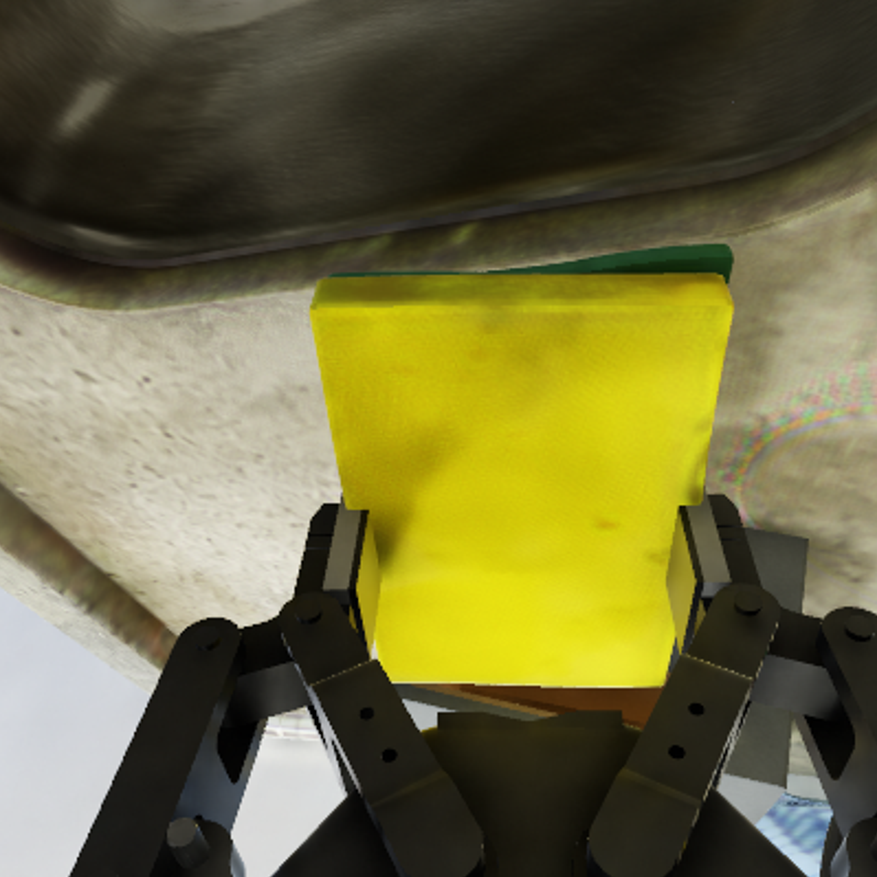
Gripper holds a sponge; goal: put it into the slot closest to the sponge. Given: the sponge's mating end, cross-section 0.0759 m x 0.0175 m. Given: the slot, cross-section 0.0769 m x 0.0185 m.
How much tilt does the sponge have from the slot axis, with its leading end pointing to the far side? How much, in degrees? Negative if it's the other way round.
-13
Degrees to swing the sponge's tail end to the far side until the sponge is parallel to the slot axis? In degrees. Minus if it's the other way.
-13
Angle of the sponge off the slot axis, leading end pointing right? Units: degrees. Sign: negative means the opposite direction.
0
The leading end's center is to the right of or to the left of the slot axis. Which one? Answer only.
Left
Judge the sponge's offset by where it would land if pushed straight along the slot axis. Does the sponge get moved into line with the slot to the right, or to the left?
right
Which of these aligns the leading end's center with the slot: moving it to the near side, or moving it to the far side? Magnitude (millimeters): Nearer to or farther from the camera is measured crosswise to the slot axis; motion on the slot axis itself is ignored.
Far side, 1.9 mm
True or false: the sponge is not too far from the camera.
True
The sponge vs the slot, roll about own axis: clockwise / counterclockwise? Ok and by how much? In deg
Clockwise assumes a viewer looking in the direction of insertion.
Counterclockwise, 13 degrees
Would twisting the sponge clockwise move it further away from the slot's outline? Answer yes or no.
No
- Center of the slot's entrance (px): (570, 687)
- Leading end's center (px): (520, 665)
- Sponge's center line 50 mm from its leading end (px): (520, 528)
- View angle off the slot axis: 24 degrees
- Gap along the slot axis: 16.7 mm
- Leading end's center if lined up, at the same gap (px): (572, 662)
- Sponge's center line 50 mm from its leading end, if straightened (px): (519, 567)
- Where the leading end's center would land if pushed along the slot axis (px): (521, 690)
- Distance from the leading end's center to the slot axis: 14.1 mm
